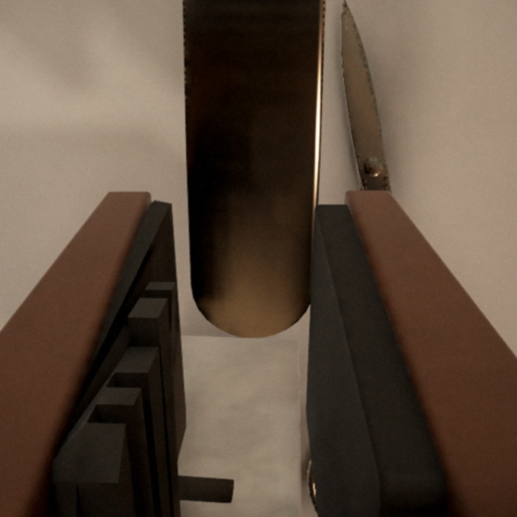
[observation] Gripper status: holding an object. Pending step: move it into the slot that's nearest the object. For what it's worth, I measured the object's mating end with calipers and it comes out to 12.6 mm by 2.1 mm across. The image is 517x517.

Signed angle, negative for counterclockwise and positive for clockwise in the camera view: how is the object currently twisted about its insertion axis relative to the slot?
-2°
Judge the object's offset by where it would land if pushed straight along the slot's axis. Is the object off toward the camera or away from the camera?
away from the camera
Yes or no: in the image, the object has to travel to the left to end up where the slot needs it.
Yes
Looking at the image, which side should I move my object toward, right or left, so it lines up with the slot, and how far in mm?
Left, 9.4 mm
